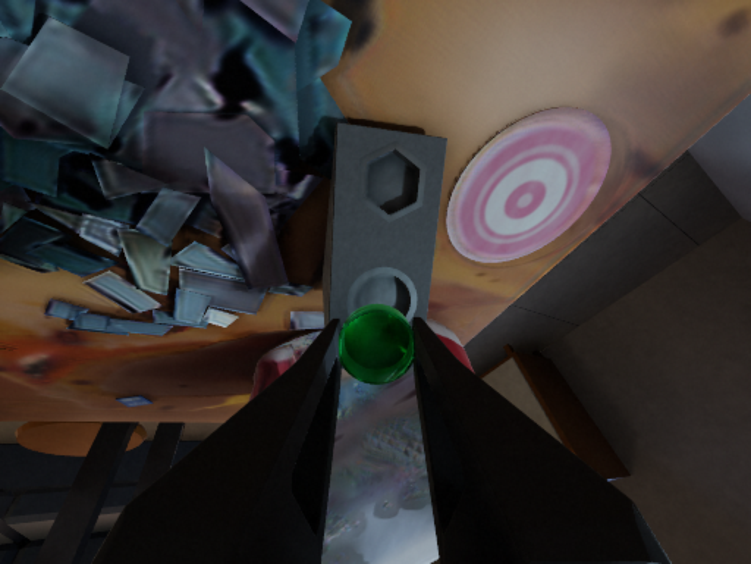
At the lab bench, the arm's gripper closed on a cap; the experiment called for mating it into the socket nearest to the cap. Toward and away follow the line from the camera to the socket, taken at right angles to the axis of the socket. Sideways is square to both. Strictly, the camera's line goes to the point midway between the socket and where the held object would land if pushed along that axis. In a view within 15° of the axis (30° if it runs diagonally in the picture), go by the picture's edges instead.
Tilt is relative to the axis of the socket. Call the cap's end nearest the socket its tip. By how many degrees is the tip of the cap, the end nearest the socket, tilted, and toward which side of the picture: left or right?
8° to the right
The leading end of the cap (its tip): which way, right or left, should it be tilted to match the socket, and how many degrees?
Left, 8°
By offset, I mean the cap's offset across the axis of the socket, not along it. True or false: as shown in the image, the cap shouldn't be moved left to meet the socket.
True
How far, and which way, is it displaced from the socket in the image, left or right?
11 mm left
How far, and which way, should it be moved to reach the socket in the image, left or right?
11 mm right
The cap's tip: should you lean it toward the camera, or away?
toward
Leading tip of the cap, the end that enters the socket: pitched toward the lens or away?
Away
